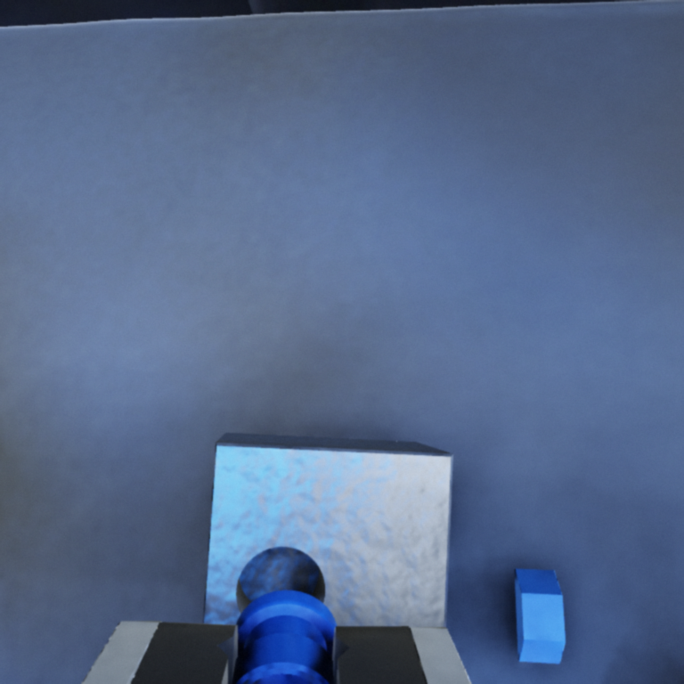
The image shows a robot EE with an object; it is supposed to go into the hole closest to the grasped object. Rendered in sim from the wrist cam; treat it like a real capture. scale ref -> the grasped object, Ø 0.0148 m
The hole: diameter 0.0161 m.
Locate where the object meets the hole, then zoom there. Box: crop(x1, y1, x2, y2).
crop(180, 434, 430, 684)
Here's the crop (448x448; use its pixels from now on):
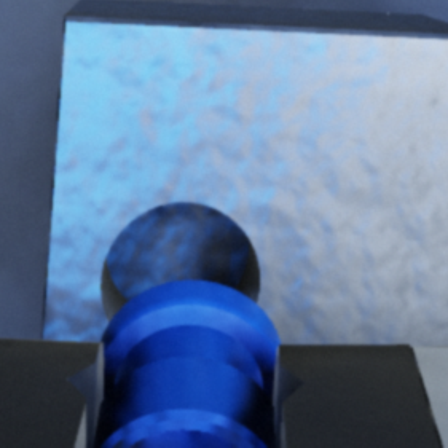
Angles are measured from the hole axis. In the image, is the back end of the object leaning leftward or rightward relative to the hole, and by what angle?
Leftward, 5°
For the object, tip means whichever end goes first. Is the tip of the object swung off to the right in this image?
Yes.
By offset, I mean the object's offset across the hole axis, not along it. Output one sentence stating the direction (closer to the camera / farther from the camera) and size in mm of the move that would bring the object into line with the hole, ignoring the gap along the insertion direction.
Move it 2 mm farther from the camera.
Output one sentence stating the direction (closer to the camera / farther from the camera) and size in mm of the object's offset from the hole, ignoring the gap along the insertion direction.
The object is 2 mm closer to the camera.
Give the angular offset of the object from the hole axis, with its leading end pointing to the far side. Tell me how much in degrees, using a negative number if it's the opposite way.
-15
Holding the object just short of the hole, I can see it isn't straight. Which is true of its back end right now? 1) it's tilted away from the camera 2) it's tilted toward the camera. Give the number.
1
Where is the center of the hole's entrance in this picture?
[181, 282]
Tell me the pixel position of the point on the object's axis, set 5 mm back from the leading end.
[188, 401]
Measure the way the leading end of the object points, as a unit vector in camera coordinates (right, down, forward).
[-0.04, -0.18, 0.98]
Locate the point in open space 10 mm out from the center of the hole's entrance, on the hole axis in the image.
[183, 315]
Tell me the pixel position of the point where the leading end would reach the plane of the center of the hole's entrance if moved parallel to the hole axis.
[182, 266]
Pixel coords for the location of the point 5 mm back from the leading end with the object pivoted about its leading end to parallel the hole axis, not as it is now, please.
[193, 384]
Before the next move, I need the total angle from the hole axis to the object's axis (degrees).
16°
